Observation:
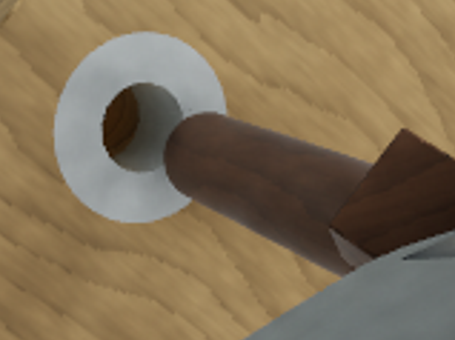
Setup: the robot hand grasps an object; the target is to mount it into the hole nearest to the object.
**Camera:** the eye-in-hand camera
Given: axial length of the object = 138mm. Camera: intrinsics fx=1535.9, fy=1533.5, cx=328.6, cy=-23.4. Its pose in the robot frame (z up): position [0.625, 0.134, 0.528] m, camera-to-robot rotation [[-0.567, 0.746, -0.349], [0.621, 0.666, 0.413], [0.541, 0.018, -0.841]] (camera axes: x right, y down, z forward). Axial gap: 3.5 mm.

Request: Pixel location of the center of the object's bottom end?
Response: (197,152)

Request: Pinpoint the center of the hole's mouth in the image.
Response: (143,127)

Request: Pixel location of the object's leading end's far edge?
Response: (231,160)

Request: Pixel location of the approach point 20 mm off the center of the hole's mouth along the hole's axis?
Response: (219,145)

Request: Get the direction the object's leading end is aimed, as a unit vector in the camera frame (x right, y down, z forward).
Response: [-0.37, -0.02, 0.93]

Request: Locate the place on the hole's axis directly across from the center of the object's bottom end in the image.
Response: (155,130)

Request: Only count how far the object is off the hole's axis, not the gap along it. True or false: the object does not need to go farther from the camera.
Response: True

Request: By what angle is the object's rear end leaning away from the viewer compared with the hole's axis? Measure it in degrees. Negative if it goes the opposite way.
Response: -10

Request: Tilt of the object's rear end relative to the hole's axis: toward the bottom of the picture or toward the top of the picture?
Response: down

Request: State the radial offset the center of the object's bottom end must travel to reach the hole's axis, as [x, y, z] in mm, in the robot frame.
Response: [1.6, -6.4, 0.0]

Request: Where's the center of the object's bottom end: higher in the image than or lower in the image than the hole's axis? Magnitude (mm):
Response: 1.4 mm lower

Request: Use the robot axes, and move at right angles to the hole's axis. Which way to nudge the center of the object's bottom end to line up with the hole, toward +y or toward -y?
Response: -y

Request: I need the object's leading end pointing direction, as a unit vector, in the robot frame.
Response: [-0.13, 0.14, -0.98]

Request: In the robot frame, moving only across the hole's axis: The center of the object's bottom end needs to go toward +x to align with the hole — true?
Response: yes
